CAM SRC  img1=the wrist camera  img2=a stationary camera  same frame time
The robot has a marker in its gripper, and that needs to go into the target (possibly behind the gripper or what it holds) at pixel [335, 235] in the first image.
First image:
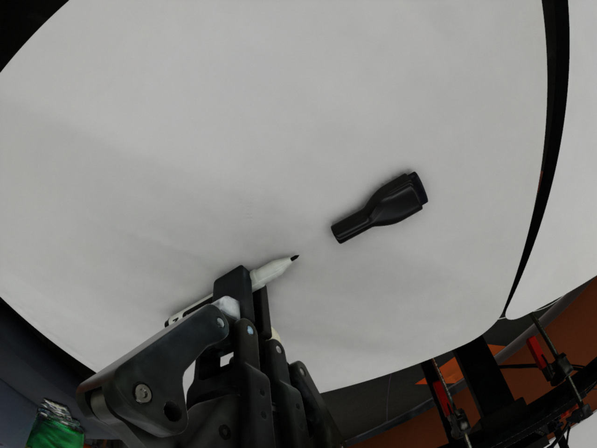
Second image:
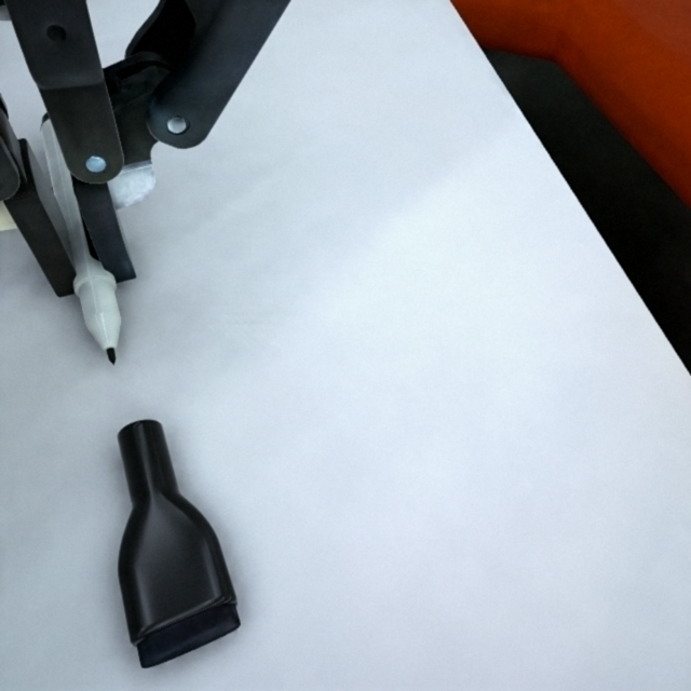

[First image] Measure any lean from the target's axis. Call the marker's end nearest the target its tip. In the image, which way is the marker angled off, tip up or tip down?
Tip up
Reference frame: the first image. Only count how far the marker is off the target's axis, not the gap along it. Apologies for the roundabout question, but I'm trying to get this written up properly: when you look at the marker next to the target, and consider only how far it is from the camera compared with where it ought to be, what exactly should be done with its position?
Move it closer to the camera
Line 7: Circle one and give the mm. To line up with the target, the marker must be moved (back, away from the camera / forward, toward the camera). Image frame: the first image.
Forward, toward the camera, 3.8 mm
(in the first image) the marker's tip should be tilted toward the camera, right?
yes
